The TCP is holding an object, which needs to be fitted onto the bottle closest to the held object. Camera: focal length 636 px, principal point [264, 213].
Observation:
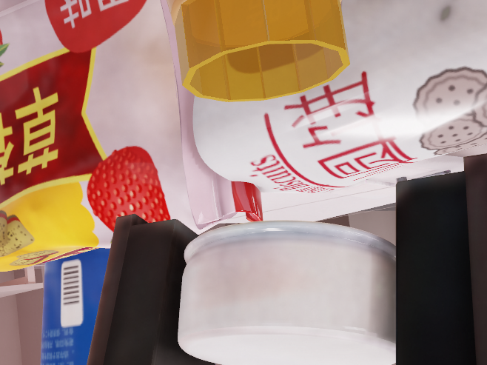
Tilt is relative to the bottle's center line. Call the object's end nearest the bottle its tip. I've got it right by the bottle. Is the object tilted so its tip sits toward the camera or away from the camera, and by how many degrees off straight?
Tip away from the camera, 16°

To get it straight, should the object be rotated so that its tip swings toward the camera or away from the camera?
Toward the camera

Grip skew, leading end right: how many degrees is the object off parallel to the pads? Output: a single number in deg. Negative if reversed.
0

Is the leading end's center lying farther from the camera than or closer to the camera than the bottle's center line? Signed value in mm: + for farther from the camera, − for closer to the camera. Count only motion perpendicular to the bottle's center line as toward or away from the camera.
-6.5

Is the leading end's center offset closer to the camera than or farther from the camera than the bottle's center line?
Closer

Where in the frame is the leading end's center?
[293, 260]

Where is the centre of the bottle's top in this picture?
[266, 74]

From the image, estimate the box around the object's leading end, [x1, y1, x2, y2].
[184, 219, 405, 290]

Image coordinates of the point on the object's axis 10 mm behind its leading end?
[291, 315]

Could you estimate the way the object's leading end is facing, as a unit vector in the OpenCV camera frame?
[0.05, -0.92, 0.38]

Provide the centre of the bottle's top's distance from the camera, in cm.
12.8 cm

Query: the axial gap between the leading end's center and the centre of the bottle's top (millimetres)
37.0

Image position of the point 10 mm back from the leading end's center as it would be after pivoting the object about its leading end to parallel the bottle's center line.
[302, 316]

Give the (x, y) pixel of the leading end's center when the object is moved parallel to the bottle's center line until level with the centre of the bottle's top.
[265, 62]
